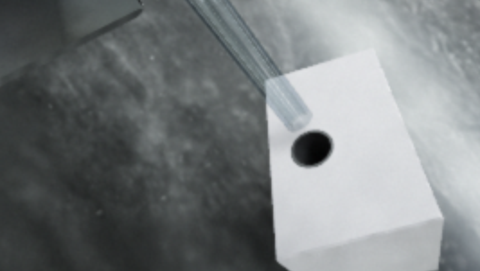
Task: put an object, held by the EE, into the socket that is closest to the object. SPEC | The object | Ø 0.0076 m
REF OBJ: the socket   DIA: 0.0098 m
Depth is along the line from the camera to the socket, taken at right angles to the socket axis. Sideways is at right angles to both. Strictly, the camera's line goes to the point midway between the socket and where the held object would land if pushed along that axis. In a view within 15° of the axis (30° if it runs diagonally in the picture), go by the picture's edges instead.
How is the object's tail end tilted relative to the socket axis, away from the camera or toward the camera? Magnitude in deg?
Away, 21 degrees
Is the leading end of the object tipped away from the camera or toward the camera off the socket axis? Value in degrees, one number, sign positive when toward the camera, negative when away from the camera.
21
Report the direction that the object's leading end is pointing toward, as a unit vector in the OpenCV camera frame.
[0.50, 0.71, 0.49]
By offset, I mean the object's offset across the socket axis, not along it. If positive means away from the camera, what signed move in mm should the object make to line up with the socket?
-6.3 mm
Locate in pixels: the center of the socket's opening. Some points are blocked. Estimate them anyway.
[312, 148]
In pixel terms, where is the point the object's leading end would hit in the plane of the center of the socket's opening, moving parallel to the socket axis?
[305, 130]
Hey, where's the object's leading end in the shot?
[300, 122]
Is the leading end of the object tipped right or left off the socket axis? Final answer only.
Right
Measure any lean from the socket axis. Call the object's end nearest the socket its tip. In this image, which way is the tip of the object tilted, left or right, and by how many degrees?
Right, 9 degrees
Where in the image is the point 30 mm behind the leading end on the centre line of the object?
[225, 23]
